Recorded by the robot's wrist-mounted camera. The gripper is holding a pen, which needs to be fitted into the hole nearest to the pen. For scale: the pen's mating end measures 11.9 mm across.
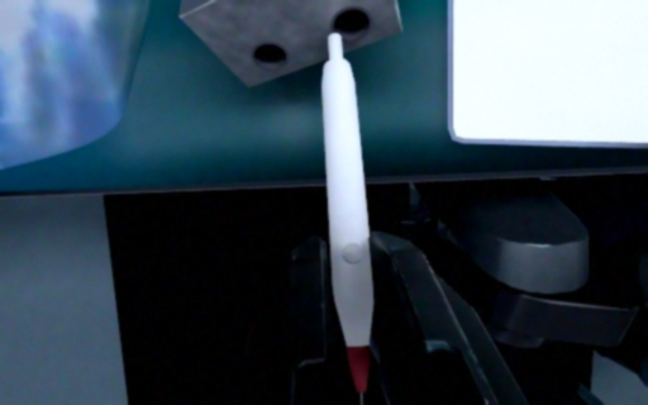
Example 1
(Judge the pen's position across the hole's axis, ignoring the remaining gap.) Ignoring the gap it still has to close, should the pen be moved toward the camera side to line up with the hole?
Yes

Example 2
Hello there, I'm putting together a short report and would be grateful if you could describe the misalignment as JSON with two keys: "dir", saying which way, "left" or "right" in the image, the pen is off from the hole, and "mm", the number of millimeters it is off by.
{"dir": "left", "mm": 6.7}

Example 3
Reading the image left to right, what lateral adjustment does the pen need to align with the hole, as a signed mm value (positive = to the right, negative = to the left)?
+6.7 mm
